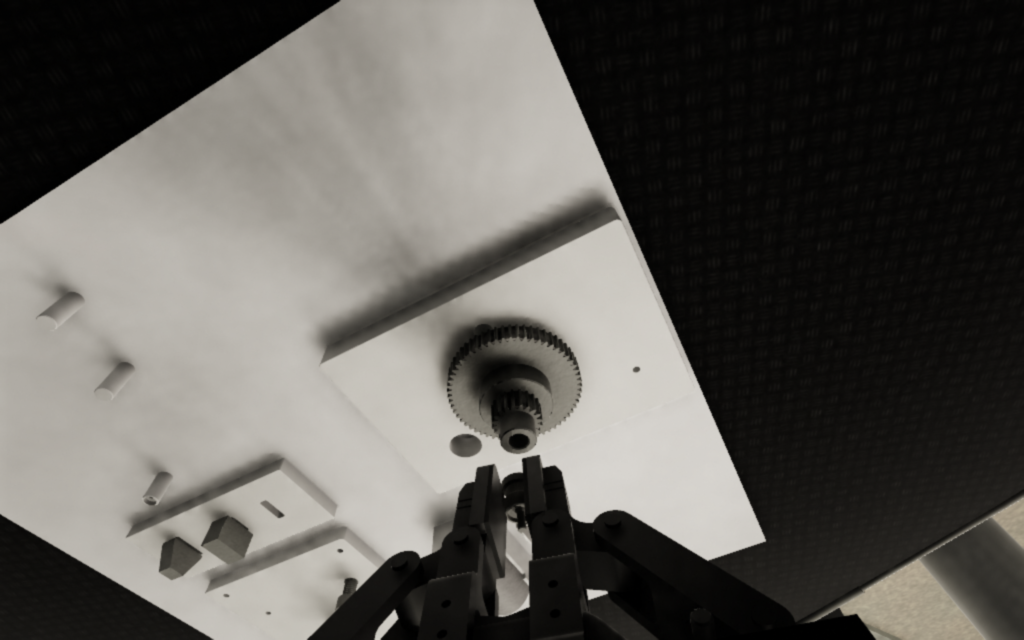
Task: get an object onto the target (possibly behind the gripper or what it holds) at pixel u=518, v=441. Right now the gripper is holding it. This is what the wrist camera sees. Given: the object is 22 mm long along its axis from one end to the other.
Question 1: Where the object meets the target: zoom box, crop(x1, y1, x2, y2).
crop(430, 380, 600, 550)
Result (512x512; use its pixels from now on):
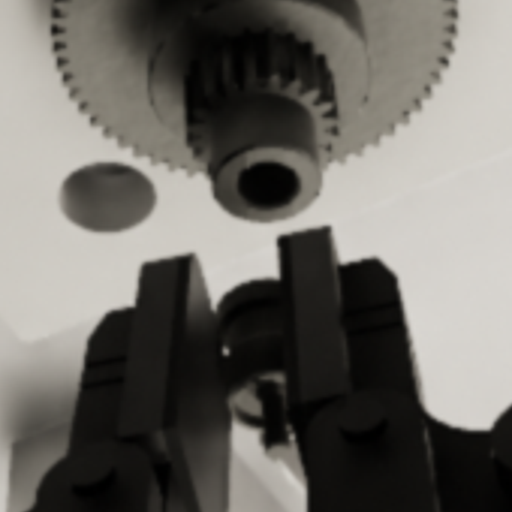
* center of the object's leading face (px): (265, 309)
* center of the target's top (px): (267, 185)
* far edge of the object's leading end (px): (267, 342)
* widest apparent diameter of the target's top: 111 px
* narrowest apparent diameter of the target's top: 79 px
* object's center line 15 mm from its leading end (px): (273, 406)
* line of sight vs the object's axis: 52°
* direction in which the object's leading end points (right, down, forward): [-0.06, -0.57, 0.82]
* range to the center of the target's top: 23.0 cm
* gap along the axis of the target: 12.9 mm
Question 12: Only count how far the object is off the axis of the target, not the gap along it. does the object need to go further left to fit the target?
no
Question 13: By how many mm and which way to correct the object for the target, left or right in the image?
1.7 mm right
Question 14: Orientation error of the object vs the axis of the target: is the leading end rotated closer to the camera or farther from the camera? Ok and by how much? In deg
2° closer
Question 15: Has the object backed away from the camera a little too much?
Yes
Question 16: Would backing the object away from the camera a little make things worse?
Yes
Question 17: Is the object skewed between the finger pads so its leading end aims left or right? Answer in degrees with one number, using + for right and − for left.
0
